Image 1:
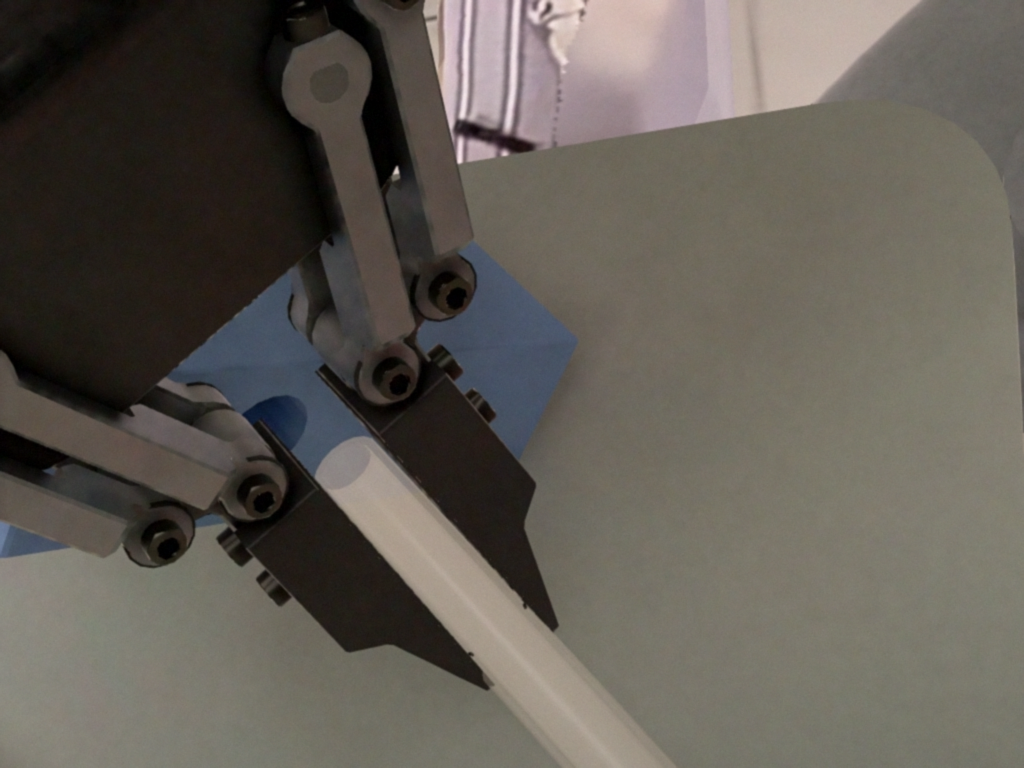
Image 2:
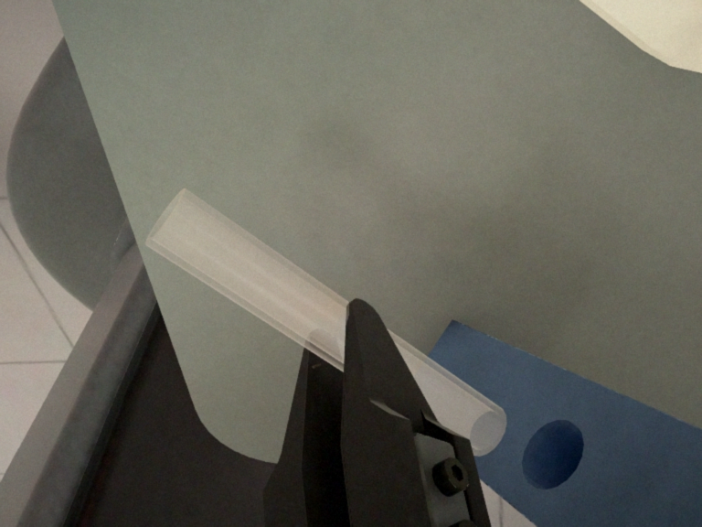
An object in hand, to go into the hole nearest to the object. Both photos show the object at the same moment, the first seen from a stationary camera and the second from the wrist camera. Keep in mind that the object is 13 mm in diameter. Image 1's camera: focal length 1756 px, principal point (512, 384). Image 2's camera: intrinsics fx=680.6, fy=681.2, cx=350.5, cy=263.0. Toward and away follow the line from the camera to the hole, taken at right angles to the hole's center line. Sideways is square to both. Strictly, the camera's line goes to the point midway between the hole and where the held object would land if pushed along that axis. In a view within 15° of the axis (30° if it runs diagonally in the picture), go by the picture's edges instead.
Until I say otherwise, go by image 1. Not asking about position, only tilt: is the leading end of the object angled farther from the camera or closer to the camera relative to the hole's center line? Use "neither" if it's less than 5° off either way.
neither
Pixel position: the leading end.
(346, 466)
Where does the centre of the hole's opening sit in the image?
(264, 436)
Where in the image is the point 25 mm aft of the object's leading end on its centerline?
(431, 560)
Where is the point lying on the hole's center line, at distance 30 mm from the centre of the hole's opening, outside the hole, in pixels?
(360, 548)
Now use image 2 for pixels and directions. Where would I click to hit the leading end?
(485, 430)
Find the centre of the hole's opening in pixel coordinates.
(551, 453)
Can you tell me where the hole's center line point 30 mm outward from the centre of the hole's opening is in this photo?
(463, 390)
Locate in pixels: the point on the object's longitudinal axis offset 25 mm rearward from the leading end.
(408, 378)
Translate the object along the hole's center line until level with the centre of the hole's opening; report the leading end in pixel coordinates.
(527, 459)
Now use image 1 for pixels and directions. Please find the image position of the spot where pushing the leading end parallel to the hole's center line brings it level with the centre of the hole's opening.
(298, 413)
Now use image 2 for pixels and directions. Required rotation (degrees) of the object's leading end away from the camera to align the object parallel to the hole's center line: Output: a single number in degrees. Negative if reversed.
0
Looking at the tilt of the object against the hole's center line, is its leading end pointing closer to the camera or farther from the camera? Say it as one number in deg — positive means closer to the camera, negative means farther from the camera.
0
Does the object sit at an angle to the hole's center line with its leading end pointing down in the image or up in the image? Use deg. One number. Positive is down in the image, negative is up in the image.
-1
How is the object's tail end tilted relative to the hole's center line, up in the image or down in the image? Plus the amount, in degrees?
1° down
